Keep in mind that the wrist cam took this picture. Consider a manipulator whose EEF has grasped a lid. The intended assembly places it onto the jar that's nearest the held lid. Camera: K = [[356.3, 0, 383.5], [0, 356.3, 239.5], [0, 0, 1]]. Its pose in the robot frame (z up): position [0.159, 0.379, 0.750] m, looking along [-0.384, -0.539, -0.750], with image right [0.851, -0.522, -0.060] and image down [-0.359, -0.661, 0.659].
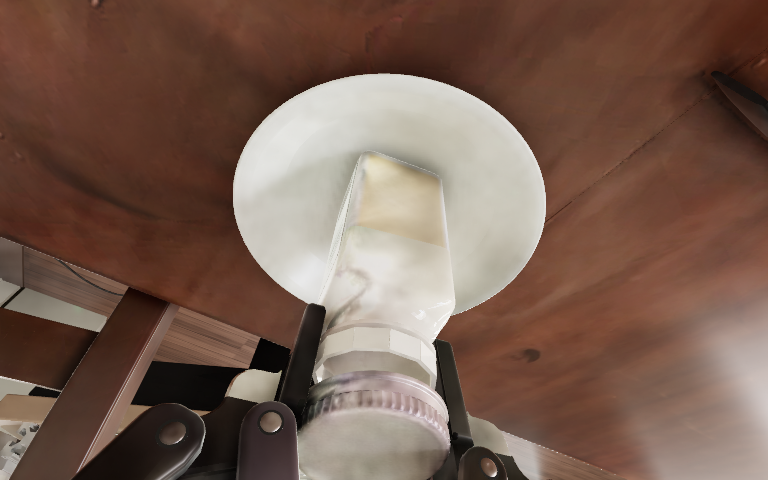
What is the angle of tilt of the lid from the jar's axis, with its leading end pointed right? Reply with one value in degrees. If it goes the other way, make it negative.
-4

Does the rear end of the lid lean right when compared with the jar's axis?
yes

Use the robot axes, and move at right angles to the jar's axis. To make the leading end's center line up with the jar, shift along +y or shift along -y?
+y

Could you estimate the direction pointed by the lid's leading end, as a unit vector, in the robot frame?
[-0.15, -0.09, -0.98]

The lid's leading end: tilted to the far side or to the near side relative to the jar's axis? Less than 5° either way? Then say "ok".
far side

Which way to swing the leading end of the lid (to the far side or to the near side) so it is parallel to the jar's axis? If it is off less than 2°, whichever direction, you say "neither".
near side

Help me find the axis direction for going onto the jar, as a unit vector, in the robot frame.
[0.00, 0.00, -1.00]

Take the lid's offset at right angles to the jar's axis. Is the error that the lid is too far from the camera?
Yes

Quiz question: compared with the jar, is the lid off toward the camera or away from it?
Away from it

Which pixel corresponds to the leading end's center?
(370, 419)

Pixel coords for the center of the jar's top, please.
(373, 382)

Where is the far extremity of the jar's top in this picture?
(371, 409)

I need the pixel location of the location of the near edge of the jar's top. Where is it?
(376, 347)

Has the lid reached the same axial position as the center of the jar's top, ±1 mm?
no

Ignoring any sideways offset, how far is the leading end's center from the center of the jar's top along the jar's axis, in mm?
10.1 mm

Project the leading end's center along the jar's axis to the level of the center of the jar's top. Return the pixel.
(373, 385)

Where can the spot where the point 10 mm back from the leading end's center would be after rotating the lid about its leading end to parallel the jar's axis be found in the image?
(367, 458)
